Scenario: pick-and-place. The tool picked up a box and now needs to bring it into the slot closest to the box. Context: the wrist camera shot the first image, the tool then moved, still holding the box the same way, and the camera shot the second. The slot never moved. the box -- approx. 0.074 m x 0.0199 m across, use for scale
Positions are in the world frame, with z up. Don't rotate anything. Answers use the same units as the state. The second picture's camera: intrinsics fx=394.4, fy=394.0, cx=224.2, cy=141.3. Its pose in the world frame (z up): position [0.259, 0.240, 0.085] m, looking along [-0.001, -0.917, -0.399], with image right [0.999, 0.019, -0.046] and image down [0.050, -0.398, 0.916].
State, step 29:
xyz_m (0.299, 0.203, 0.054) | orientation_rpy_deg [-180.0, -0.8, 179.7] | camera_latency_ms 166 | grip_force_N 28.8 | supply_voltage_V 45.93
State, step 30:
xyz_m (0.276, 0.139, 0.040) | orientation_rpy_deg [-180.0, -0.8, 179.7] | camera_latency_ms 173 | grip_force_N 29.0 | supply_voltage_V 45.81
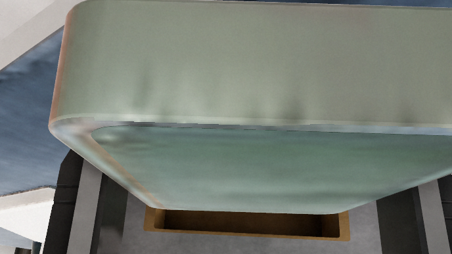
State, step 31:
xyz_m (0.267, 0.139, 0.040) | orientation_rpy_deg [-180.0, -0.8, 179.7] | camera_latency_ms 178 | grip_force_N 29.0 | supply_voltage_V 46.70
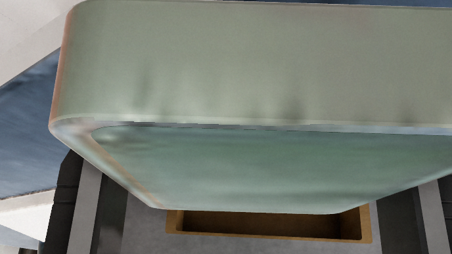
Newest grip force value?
29.0 N
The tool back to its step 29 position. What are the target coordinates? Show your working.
Now at (0.267, 0.139, 0.040)
Move by (0.032, 0.064, 0.014)
x: 0.267 + 0.032 = 0.299
y: 0.139 + 0.064 = 0.203
z: 0.040 + 0.014 = 0.054
Answer: (0.299, 0.203, 0.054)
